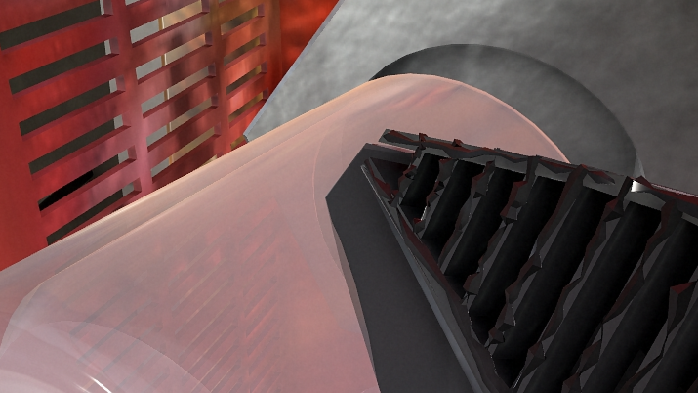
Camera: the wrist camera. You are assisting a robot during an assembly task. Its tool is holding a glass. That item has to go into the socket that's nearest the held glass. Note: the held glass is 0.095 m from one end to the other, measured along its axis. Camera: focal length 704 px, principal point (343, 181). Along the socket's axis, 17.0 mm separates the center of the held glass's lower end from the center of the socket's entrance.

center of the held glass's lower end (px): (445, 229)
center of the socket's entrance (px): (488, 187)
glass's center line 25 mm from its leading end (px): (392, 279)
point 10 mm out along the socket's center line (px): (483, 210)
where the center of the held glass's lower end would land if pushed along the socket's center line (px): (455, 190)
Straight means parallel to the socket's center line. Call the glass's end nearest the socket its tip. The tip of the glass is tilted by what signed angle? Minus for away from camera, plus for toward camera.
-7°
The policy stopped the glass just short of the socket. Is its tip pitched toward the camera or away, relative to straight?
Its tip is pitched away from the camera.
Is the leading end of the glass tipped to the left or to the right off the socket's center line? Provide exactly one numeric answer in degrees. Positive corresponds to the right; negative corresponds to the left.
14
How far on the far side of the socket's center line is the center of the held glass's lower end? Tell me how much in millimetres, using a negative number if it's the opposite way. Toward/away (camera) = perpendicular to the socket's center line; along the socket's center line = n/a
2.3
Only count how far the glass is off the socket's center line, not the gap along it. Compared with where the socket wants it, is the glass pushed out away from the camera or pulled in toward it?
Pushed out
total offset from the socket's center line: 6.9 mm
